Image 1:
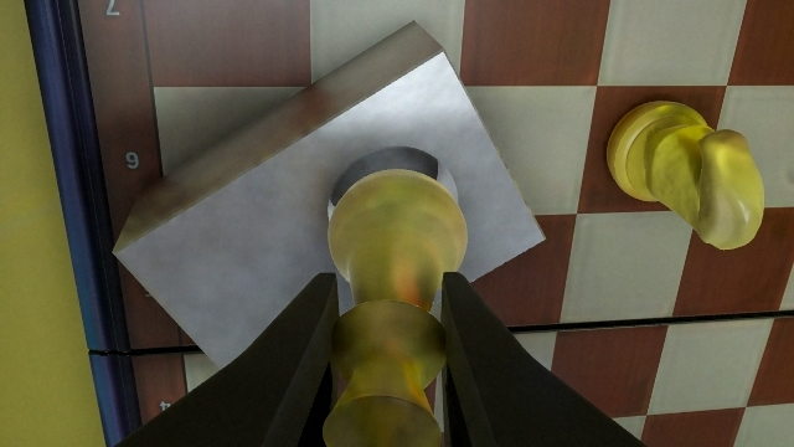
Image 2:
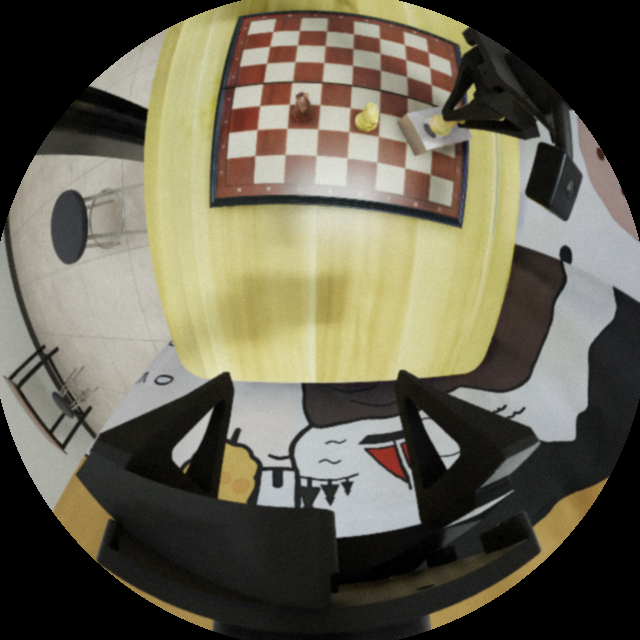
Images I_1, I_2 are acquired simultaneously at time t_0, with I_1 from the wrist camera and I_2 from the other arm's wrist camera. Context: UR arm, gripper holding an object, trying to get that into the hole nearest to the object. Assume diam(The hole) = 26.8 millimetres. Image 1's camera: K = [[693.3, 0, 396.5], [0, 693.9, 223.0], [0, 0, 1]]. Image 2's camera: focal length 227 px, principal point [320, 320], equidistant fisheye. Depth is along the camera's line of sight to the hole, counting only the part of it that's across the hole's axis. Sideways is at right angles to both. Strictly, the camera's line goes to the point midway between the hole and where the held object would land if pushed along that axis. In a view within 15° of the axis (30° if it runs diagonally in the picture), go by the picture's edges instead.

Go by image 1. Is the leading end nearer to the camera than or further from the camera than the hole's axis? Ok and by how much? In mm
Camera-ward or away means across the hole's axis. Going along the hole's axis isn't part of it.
0 mm

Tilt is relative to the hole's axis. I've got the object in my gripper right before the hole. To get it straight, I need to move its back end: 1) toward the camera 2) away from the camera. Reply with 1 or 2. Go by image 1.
1

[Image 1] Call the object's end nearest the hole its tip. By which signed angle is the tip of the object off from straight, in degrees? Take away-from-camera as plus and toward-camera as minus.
-5°

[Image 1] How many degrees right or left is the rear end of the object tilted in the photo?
14° left.

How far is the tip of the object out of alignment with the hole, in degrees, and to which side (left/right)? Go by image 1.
14 degrees, right

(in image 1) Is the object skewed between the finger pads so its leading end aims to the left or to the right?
Right
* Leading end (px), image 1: [398, 222]
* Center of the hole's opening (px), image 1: [394, 208]
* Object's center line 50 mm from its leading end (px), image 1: [382, 432]
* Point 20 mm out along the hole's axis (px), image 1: [410, 254]
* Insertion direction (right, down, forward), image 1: [-0.15, -0.42, 0.89]
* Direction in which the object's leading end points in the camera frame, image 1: [0.05, -0.56, 0.83]
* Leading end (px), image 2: [437, 126]
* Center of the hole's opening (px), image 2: [434, 128]
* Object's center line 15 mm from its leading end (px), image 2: [446, 122]
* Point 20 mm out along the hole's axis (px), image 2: [442, 123]
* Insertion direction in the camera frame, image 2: [-0.03, -0.45, 0.89]
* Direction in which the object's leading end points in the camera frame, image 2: [-0.23, -0.30, 0.92]
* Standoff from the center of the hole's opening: 8 mm
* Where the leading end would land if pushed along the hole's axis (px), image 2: [434, 128]
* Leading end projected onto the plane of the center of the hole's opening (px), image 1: [392, 207]
